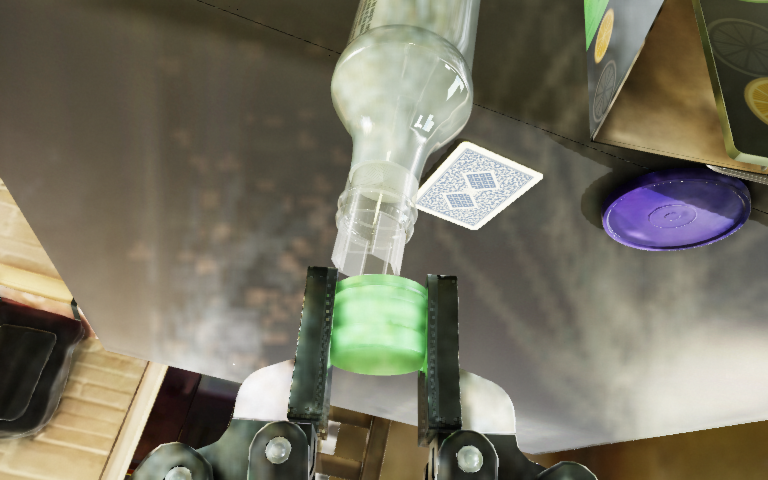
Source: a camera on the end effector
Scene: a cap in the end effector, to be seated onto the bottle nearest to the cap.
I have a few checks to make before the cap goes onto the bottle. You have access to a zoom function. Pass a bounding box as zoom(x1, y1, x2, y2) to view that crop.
zoom(250, 160, 520, 430)
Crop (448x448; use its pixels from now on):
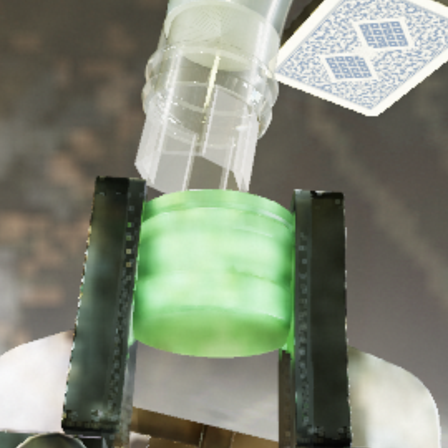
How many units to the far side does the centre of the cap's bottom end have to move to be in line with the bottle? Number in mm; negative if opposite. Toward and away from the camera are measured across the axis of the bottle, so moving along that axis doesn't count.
13
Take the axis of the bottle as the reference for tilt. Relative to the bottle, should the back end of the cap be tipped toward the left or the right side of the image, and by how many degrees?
Toward the left side, 8 degrees
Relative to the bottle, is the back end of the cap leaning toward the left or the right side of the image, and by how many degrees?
Toward the right side, 8 degrees
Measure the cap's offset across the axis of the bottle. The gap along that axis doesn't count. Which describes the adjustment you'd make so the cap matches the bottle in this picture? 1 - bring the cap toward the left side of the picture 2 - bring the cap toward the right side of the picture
1
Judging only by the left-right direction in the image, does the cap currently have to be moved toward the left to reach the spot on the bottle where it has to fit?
Yes
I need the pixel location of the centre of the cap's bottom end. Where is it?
(215, 223)
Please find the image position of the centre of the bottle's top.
(191, 178)
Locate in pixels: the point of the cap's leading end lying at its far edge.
(208, 254)
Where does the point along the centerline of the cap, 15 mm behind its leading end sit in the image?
(211, 318)
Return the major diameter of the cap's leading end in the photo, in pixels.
162 px
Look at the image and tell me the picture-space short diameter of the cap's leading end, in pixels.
66 px
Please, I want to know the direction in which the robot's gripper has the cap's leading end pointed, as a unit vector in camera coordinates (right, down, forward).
[0.04, -0.87, 0.50]
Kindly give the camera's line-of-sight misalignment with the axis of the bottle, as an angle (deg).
64 degrees
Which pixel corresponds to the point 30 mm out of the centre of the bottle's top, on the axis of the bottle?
(156, 345)
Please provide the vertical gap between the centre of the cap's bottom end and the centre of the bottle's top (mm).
13 mm
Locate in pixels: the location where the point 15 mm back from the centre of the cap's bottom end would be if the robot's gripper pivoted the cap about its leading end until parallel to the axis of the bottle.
(197, 317)
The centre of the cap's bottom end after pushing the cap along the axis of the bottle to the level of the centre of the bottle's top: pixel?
(229, 149)
